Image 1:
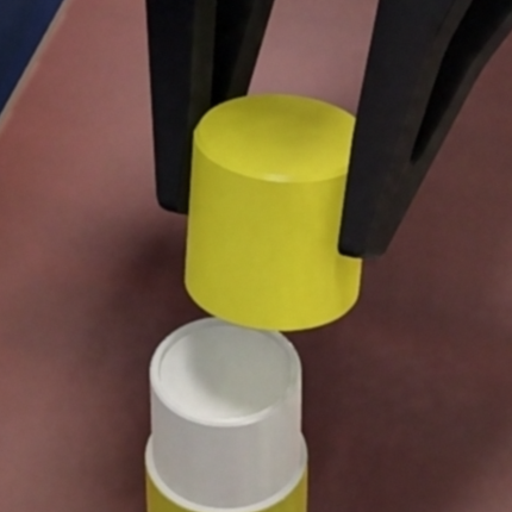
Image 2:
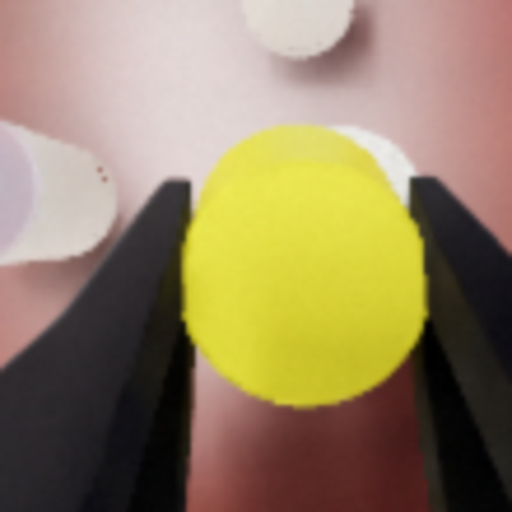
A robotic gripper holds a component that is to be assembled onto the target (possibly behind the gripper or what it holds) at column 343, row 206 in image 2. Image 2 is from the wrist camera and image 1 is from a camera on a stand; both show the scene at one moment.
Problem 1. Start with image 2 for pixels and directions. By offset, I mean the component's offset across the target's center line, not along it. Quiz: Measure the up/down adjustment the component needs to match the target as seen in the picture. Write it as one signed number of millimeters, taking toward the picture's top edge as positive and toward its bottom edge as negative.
+3 mm

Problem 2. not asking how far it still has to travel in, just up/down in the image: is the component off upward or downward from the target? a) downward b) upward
a

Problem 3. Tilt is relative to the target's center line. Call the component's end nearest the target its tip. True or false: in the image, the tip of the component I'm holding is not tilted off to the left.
False

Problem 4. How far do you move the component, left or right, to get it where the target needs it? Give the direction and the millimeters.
6 mm right

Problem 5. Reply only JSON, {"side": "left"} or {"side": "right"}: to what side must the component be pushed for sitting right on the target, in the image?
{"side": "right"}

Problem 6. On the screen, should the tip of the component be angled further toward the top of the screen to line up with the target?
No

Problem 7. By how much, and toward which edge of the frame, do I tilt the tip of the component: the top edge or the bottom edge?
14° toward the bottom edge

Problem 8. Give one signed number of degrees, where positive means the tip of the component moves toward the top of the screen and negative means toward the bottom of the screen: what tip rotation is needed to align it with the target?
-14
